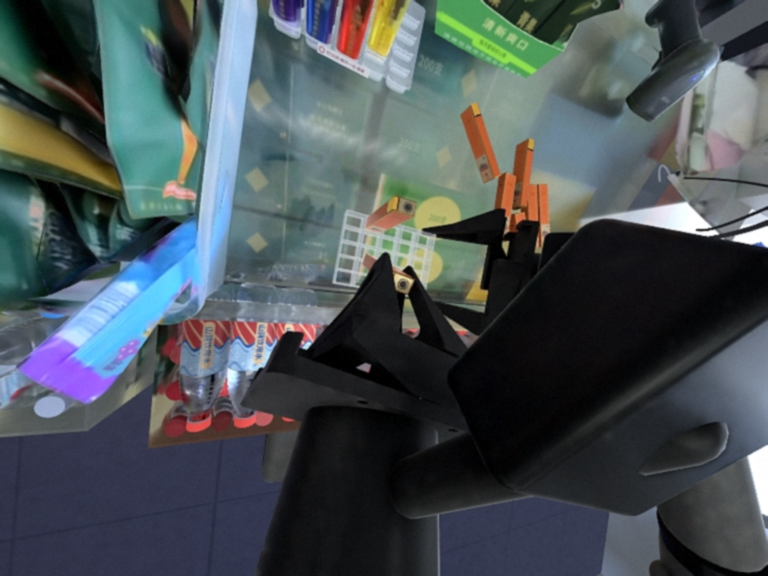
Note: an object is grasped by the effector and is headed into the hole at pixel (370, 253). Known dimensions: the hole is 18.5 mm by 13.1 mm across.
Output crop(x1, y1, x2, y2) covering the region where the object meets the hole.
crop(310, 200, 410, 300)
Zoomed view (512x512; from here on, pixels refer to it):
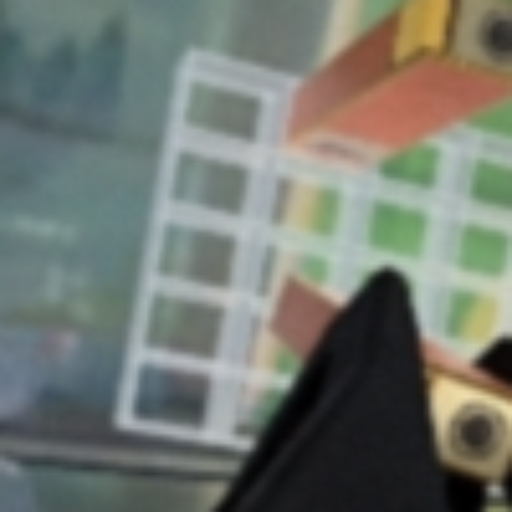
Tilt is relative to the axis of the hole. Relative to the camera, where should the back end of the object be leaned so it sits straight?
Away from the camera
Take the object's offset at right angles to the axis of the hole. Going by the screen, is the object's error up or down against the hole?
The error is down on the screen.
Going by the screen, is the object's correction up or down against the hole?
The correction is up on the screen.
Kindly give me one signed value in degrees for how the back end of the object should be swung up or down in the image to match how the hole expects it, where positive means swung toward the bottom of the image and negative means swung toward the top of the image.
-10°
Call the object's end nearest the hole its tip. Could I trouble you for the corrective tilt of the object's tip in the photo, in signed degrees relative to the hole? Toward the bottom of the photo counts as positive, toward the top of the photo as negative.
+10°
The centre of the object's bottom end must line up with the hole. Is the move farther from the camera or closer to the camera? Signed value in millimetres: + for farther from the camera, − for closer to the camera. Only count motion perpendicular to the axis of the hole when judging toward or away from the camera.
3.1
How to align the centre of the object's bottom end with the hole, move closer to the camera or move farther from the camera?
Farther
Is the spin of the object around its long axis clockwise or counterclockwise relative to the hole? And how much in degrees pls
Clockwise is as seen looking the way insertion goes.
Clockwise, 9°
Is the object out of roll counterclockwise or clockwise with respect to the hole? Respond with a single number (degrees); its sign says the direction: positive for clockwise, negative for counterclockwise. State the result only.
9
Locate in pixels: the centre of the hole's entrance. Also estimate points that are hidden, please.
(309, 272)
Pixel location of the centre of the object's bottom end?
(320, 318)
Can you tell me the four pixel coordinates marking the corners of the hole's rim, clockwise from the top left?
(269, 227), (361, 249), (349, 316), (257, 296)
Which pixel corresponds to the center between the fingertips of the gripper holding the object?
(427, 329)
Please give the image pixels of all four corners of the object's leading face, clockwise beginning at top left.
(288, 271), (374, 306), (351, 363), (264, 329)
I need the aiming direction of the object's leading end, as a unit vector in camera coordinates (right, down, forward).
[-0.25, -0.26, 0.93]
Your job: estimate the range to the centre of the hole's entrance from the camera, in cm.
23.2 cm
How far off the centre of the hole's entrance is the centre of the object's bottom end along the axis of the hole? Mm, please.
Hard to tell from this far: roughly 0 to 20 mm. A closer look would settle it.
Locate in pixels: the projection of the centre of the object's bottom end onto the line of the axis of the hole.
(325, 268)
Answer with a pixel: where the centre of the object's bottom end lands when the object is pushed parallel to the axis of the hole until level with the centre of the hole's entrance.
(304, 320)
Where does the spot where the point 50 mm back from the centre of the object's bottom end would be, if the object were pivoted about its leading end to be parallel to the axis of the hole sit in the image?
(422, 303)
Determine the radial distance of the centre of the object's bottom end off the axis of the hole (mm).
9.1 mm
